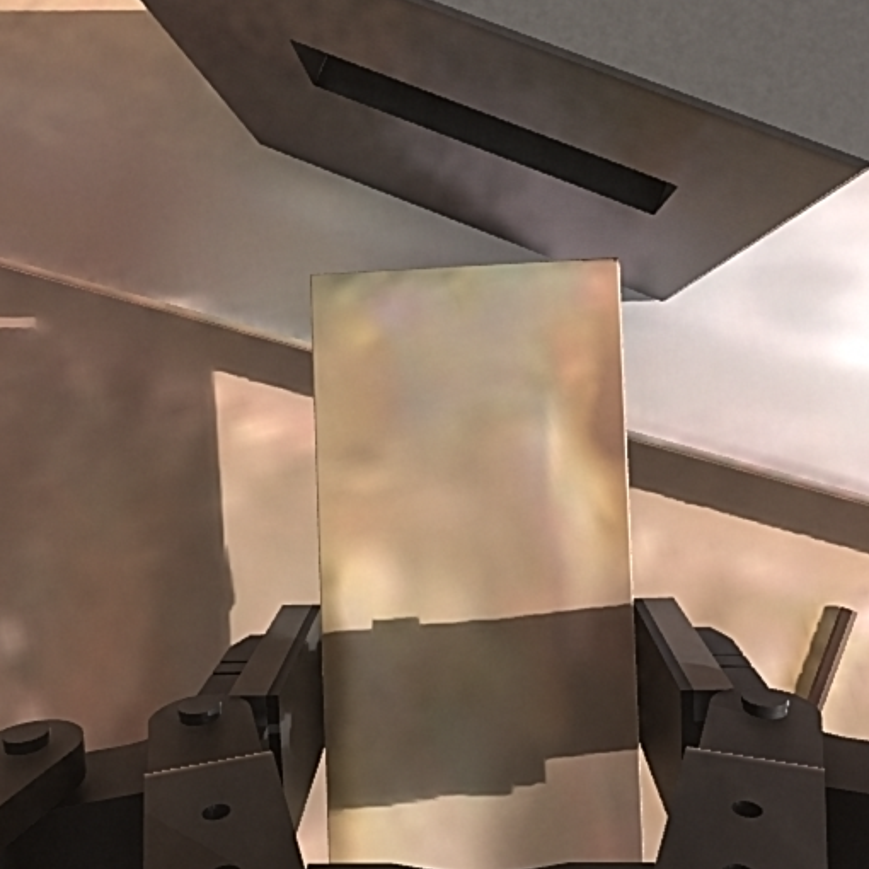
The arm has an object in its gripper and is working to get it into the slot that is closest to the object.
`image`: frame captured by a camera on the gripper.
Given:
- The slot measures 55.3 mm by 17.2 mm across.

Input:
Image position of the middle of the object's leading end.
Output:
(463, 270)
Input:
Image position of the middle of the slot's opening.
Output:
(480, 131)
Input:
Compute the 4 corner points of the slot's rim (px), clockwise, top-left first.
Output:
(288, 38), (678, 186), (654, 215), (313, 85)
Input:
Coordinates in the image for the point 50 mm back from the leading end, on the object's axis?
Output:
(478, 570)
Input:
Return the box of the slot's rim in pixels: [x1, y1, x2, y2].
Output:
[288, 38, 678, 215]
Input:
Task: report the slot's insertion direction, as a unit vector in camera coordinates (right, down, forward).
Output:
[0.38, -0.92, 0.03]
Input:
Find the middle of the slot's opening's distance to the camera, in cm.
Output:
13.2 cm
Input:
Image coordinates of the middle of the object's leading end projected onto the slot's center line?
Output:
(437, 233)
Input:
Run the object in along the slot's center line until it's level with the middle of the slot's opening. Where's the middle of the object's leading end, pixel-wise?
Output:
(498, 184)
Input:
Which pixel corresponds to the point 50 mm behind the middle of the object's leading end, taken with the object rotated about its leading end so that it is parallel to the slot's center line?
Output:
(349, 547)
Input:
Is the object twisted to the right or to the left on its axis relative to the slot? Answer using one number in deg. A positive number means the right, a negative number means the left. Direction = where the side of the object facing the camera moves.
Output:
1
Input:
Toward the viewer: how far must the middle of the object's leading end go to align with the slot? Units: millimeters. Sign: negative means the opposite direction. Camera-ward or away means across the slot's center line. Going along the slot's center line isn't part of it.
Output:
24
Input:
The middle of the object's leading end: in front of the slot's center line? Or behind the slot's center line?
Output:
behind
